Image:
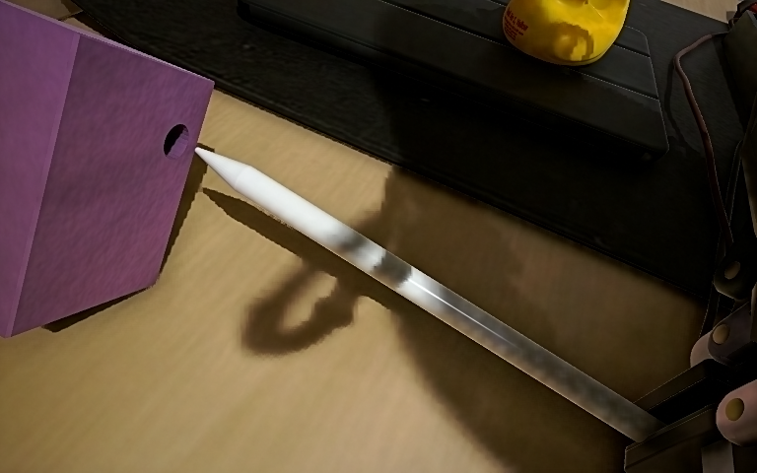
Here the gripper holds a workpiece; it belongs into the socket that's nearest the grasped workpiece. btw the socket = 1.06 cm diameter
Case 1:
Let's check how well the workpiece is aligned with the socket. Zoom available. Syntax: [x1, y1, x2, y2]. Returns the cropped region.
[130, 90, 280, 240]
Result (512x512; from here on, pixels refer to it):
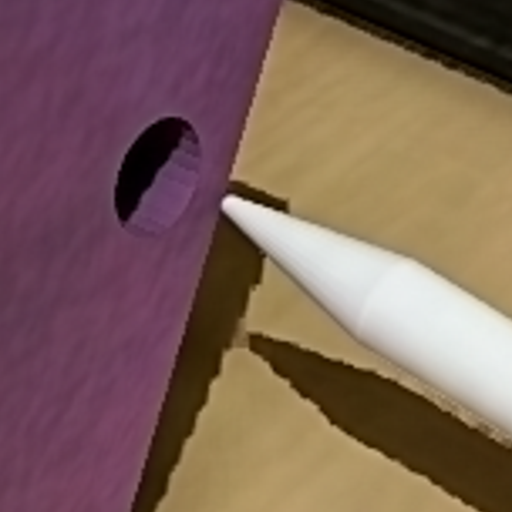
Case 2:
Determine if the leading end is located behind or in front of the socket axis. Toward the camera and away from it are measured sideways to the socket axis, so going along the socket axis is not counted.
Behind
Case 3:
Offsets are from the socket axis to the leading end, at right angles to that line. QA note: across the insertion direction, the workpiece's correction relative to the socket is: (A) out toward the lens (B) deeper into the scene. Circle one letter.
A
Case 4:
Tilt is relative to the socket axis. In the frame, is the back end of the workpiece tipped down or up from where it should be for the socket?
down
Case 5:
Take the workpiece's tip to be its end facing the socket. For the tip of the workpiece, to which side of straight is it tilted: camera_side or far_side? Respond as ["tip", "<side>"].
["tip", "camera_side"]
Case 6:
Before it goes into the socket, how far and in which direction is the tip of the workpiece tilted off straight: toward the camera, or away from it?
5° toward the camera
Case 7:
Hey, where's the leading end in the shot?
(224, 201)
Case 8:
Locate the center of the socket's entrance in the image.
(159, 178)
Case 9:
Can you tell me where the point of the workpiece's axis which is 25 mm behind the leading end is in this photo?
(465, 351)
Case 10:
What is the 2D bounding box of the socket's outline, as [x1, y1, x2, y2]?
[114, 116, 201, 237]
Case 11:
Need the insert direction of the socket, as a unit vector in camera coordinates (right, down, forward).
[-0.91, -0.39, 0.12]
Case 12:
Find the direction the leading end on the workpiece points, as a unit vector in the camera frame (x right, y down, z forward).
[-0.85, -0.53, 0.03]
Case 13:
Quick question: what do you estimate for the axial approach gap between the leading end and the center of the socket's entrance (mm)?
2.3 mm
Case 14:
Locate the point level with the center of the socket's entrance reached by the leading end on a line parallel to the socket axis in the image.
(201, 192)
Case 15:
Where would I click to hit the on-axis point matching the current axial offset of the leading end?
(183, 188)
